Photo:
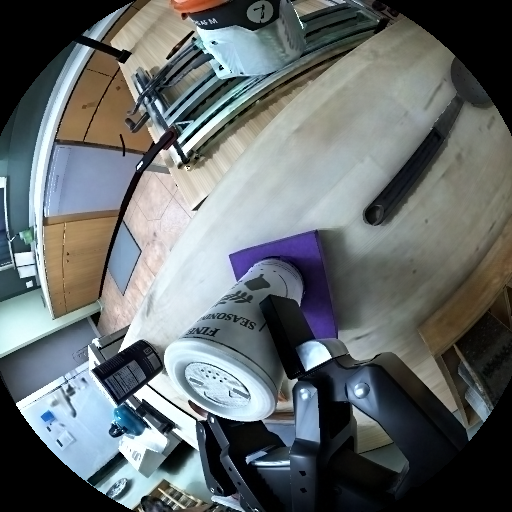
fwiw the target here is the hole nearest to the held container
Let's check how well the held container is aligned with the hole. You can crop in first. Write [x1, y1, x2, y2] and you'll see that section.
[100, 200, 310, 410]
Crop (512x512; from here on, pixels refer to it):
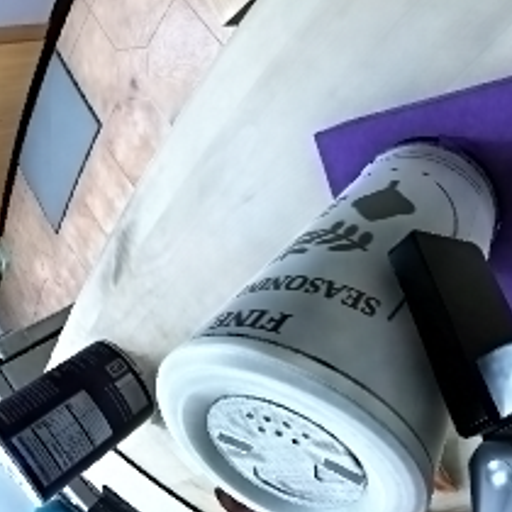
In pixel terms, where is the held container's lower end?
(424, 211)
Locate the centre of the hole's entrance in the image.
(429, 207)
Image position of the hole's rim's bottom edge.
(427, 270)
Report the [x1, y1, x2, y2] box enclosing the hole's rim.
[363, 136, 501, 271]
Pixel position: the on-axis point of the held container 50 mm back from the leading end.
(383, 286)
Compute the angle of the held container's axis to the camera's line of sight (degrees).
26 degrees
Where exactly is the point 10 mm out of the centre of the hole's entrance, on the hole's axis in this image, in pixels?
(421, 216)
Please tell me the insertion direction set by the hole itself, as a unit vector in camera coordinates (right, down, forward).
[0.36, -0.20, 0.91]
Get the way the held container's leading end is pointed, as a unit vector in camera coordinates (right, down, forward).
[0.29, -0.25, 0.92]
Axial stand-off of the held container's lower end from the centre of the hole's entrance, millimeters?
6.5 mm
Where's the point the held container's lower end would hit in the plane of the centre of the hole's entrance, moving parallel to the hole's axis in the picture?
(429, 205)
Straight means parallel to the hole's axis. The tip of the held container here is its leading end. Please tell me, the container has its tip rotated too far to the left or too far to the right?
Too far to the left.
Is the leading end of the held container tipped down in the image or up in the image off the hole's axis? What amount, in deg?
up, 3 degrees
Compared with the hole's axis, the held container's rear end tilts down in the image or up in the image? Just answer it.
down
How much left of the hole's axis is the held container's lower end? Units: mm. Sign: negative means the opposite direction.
0.1
